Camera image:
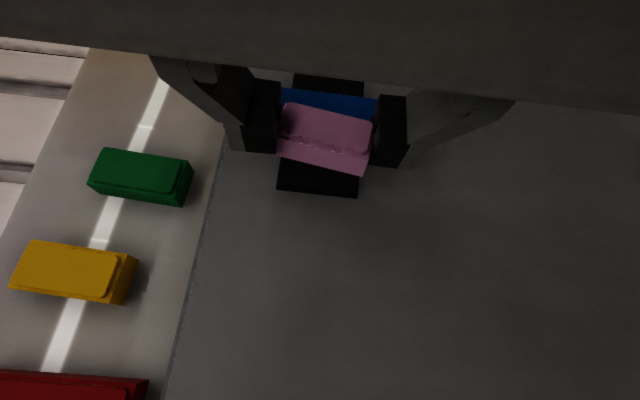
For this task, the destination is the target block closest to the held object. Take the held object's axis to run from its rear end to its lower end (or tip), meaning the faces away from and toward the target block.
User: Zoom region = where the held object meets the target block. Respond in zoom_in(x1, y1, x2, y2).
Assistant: zoom_in(210, 30, 430, 250)
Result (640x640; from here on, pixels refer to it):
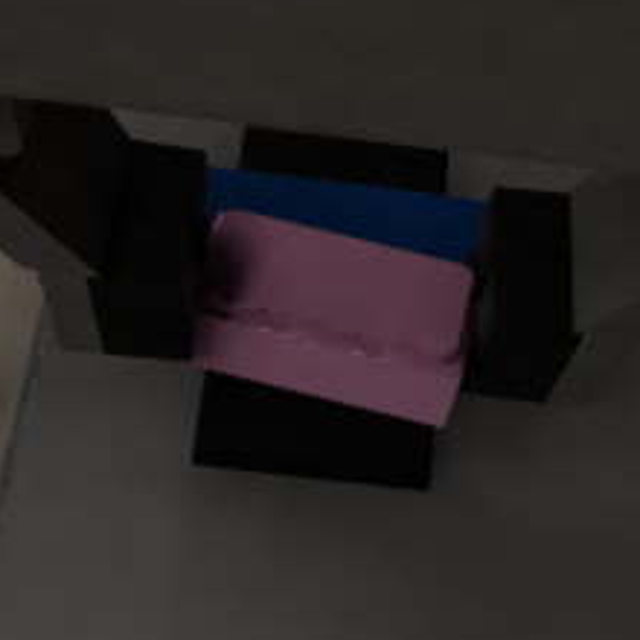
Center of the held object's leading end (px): (327, 344)
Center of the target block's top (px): (340, 222)
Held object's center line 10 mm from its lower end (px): (336, 288)
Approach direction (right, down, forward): [-0.07, 0.38, 0.92]
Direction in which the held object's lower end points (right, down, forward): [-0.09, 0.49, 0.87]
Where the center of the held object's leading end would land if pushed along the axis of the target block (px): (325, 360)
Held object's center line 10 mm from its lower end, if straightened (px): (334, 297)

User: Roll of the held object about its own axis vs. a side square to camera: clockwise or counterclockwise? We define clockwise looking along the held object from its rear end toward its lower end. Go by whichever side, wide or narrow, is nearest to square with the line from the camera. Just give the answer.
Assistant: Clockwise

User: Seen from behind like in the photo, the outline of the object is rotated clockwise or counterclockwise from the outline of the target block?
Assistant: clockwise

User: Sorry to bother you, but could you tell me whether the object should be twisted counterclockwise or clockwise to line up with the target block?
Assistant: Counterclockwise

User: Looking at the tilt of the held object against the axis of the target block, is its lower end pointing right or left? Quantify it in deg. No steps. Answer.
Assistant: 0°

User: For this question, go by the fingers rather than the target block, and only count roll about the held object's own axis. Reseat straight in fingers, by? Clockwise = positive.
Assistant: -10°

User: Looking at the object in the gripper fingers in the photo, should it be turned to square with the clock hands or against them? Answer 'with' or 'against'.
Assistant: against

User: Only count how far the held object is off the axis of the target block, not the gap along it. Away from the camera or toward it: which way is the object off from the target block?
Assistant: toward

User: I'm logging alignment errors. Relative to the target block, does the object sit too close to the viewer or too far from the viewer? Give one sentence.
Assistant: It sits too close to the viewer.

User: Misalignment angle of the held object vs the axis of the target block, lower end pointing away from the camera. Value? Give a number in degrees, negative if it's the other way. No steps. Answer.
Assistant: -7

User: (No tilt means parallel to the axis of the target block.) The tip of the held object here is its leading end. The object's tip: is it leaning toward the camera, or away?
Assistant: toward
